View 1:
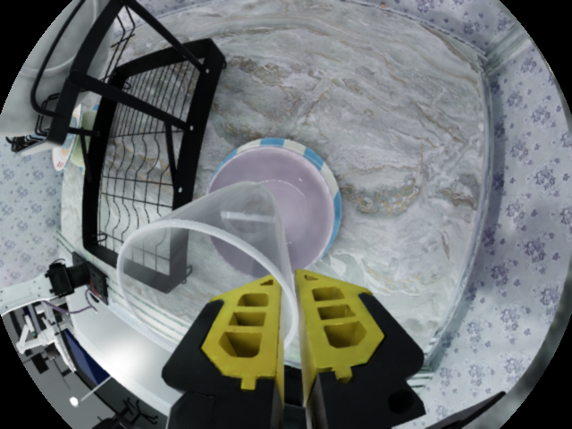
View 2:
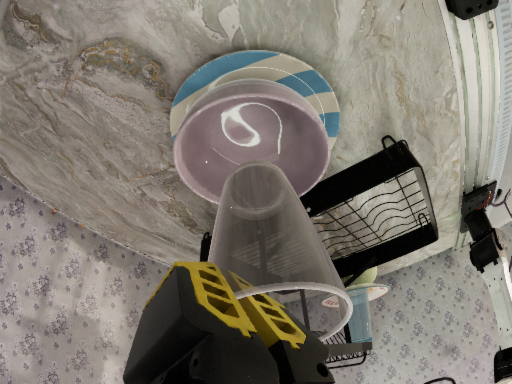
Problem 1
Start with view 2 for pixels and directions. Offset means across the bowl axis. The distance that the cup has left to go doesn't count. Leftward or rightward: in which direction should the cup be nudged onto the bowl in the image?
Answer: Leftward

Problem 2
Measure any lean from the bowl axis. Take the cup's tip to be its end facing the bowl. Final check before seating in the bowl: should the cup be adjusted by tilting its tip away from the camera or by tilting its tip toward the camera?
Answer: It should be adjusted by tilting its tip 17° toward the camera.

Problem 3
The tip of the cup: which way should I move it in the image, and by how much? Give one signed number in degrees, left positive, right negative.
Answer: -3°

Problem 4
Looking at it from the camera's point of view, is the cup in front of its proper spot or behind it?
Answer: behind

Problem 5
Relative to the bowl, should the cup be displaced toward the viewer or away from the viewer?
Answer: Toward the viewer

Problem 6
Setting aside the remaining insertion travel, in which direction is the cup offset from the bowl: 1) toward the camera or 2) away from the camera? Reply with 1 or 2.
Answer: 2
